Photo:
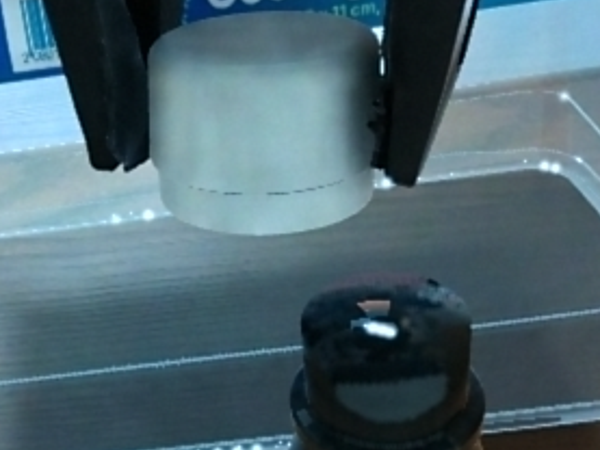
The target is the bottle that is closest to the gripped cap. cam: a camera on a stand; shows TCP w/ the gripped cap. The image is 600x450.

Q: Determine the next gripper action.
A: Tilt the gripped cap's upper end 3° to the left and 9° toward the viewer, pivoting on its bottom. Shift the gripped cap 15.5 mm to the right and 2.5 mm toward the viewer. Then guide it straight on.
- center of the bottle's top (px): (384, 320)
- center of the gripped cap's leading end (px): (265, 190)
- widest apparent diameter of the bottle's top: 172 px
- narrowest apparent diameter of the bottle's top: 106 px
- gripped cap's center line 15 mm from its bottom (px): (262, 83)
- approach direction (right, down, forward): [0.16, 0.79, 0.59]
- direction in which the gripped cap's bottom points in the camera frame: [0.09, 0.88, 0.47]
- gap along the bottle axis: 22.0 mm
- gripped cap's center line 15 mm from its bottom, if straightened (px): (255, 91)
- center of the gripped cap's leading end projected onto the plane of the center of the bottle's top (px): (277, 314)
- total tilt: 10°
